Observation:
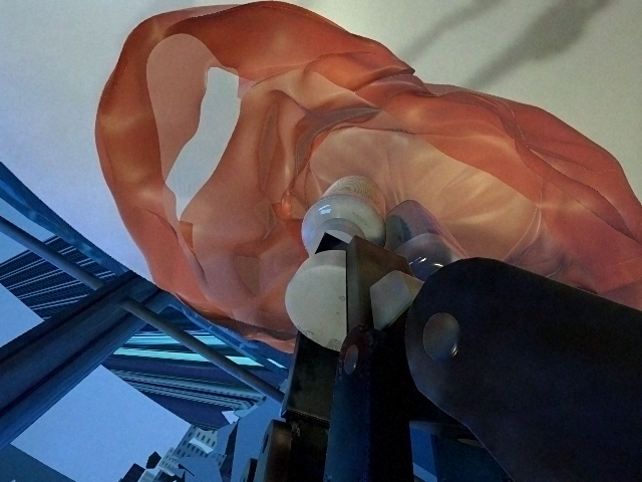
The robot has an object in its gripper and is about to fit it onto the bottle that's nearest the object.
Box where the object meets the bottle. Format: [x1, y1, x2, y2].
[260, 210, 450, 400]
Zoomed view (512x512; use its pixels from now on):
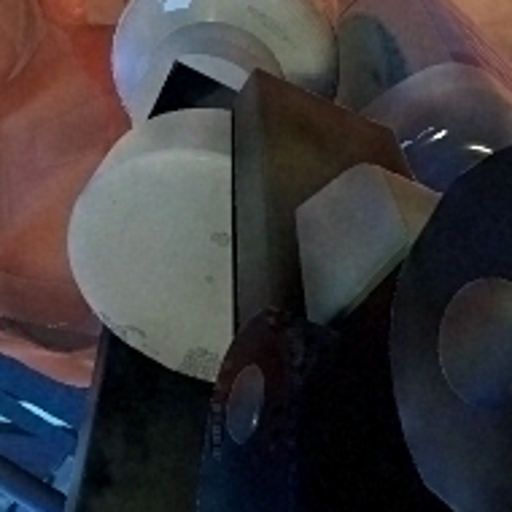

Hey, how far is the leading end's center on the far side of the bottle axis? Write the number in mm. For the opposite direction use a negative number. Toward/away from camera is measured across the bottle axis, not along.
-6.5

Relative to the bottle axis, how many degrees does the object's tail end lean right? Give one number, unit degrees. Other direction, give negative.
-2

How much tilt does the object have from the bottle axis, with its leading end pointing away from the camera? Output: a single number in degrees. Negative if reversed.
2

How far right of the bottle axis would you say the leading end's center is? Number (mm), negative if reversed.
8.5

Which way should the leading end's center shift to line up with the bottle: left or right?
left

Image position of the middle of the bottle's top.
(200, 122)

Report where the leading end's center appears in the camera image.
(218, 226)

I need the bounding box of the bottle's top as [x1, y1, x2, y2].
[131, 54, 275, 183]

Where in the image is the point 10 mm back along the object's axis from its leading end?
(204, 273)

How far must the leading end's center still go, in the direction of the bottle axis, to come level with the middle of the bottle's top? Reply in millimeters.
35.2 mm

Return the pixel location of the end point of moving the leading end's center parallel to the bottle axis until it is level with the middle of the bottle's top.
(248, 109)

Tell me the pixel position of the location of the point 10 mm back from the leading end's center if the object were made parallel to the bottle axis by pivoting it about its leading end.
(205, 276)
